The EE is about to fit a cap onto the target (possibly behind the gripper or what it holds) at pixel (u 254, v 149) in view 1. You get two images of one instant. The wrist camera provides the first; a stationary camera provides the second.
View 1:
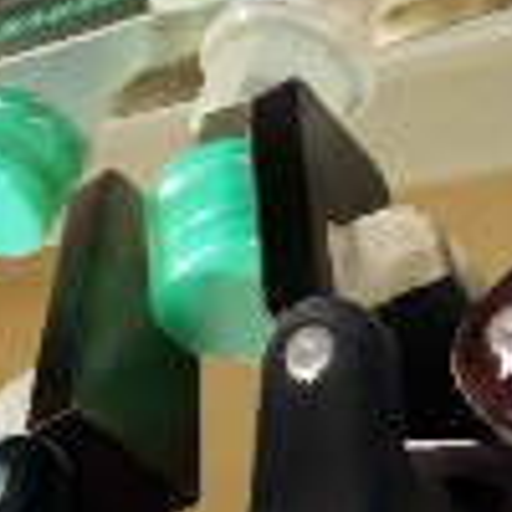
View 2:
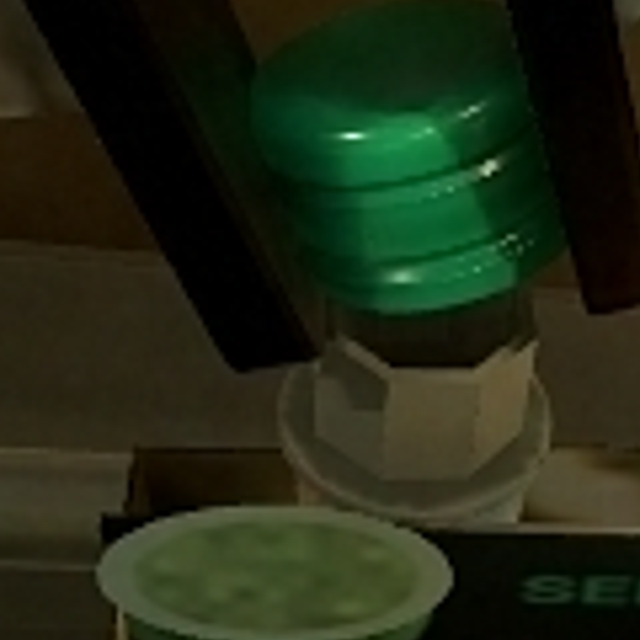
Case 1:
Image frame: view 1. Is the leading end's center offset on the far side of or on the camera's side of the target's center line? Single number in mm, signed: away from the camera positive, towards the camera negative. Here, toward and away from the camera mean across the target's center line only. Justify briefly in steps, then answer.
View 1: leading end at [239, 199], target at [254, 149]
View 2: leading end at [450, 232], target at [428, 303]
Let g be the gap along the axis, d the offset away from view 1's camera, and s the offset to the right in view 1
s ≈ 0.6 mm
In view 1 it looks 7.0 mm out along the axis: 0.77 g + 0.64 d = 7.0
In view 2 it looks 1.3 mm across the axis (right is positive): 0.69 d - 0.73 s = 1.3
Solving: g = 7.0 mm, d = 2.5 mm
So: +2.5

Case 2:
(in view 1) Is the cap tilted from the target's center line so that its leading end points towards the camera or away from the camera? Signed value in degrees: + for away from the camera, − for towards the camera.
+6

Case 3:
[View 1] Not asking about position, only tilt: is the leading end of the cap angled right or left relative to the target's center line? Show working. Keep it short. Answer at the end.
Leading end at [239, 199]
10 mm back along its center line: [247, 261]
If it were straight, that would be at [216, 258]
The difference has a component of 29.6 px right
At about 7.91 px/mm, that's 29.6 / 7.91 = 3.7 mm
Its back end leans asin(3.7 / 10) = 22° that way, so its leading end points left
So: left
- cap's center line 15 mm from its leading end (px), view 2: [400, 78]
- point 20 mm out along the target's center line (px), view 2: [443, 131]
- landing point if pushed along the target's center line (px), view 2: [444, 287]
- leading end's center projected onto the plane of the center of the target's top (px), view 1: [254, 162]

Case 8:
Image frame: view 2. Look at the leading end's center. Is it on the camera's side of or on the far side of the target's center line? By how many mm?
far side, 2.2 mm

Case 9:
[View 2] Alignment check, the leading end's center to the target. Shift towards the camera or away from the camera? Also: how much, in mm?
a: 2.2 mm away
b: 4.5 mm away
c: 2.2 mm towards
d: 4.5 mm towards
c
